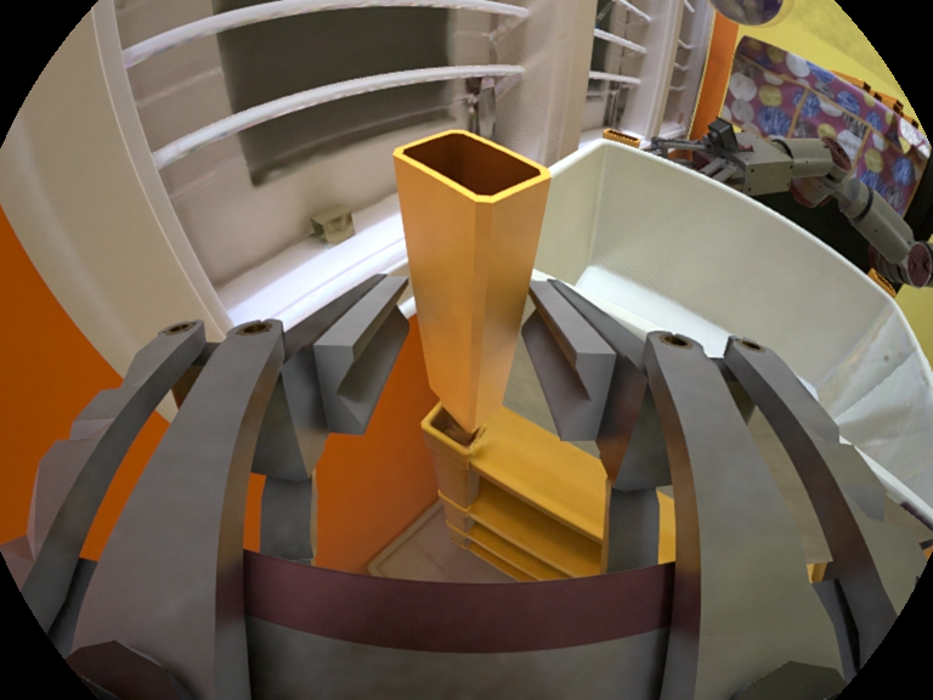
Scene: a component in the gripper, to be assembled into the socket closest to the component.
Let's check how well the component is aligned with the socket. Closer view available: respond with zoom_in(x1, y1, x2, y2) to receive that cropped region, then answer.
zoom_in(340, 250, 600, 510)
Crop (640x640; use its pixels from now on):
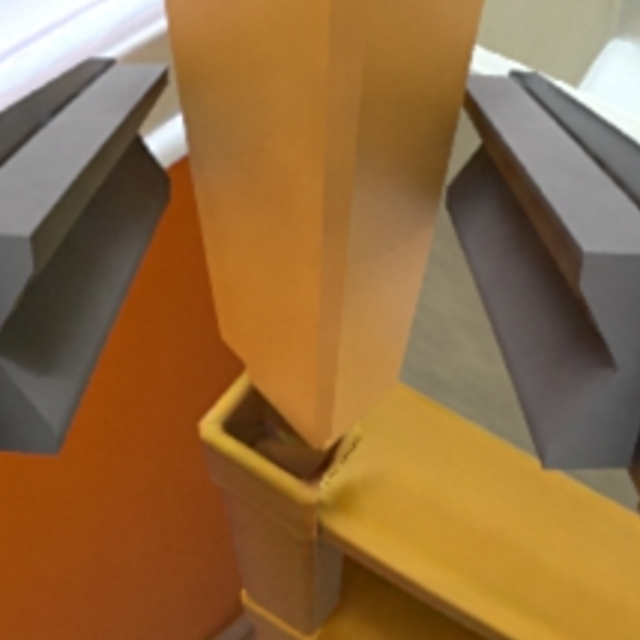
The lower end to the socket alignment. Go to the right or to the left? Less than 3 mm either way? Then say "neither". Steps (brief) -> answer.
Lower end at (307,390), socket at (279,431)
Gap along the axis ≈ 28.3 mm
Pushed straight in, it lands at (307,446)
Its miss has a component of 27.0 px to the right
Scale that way ≈ 3.98 px/mm
Offset = 27.0 / 3.98 = 6.8 mm
Answer: Left
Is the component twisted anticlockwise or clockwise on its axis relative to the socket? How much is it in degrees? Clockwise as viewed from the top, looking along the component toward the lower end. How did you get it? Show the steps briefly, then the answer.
Across its lower end, its midline runs from (280,412) to (334,369)
Matched to the socket, that would run from (286,418) to (327,364)
So it's rolled about 14° clockwise
Answer: 14° clockwise
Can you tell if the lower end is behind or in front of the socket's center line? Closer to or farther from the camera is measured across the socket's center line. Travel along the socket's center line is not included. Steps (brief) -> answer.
Lower end at (307,390), socket at (279,431)
Gap along the axis ≈ 28.3 mm
Pushed straight in, it lands at (307,446)
Its miss has a component of 15.5 px toward the viewer
Scale that way ≈ 3.53 px/mm
Offset = 15.5 / 3.53 = 4.4 mm
Answer: In front
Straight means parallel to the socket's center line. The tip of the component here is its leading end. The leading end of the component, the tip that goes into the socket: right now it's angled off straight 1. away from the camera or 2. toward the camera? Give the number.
1
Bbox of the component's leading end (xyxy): [242, 330, 373, 454]
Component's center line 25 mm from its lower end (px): (308,342)
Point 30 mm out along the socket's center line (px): (276,370)
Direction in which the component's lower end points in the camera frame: [-0.01, 0.53, 0.85]
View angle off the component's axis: 23°
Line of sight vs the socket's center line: 27°
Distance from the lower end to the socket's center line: 8.1 mm
